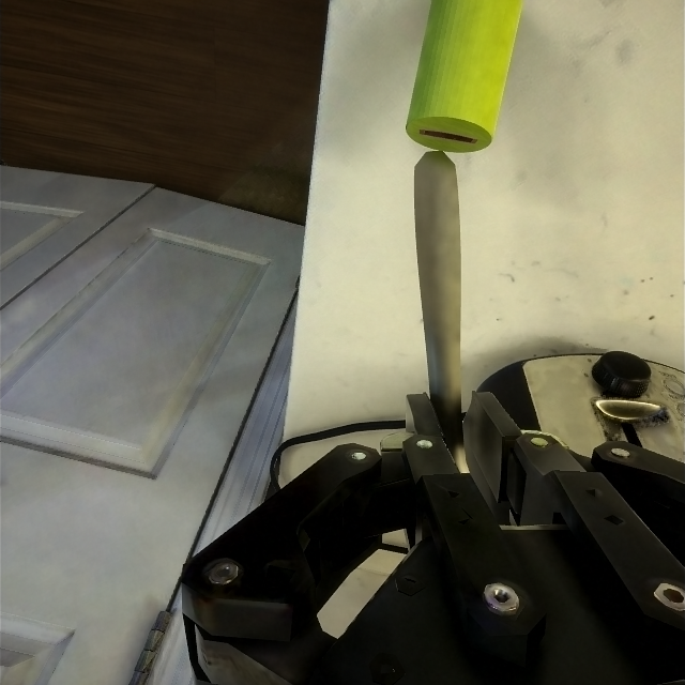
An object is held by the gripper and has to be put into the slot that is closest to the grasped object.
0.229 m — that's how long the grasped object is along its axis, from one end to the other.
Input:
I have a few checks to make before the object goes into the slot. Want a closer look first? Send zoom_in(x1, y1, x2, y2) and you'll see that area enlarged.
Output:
zoom_in(320, 90, 520, 290)
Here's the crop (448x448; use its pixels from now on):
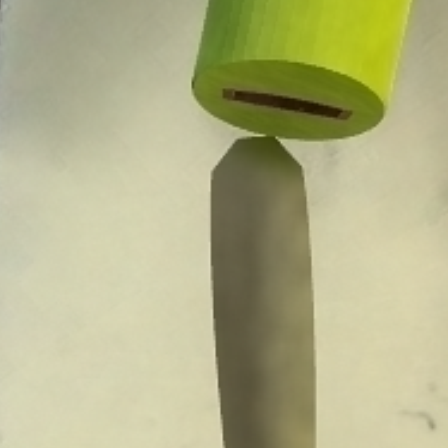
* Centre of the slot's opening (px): [286, 103]
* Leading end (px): [255, 139]
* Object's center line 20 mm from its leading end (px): [260, 248]
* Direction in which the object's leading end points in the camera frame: [-0.03, -1.00, 0.10]
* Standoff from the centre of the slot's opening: 6.7 mm
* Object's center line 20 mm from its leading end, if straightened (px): [231, 252]
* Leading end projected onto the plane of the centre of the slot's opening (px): [263, 100]
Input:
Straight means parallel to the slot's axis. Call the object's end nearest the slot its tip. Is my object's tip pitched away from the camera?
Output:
Yes.
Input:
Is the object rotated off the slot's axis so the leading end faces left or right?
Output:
Left
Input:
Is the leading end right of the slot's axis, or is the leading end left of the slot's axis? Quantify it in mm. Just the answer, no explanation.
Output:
4.1 mm left
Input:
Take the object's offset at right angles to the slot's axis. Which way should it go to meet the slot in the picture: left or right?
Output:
Right
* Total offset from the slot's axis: 4.1 mm
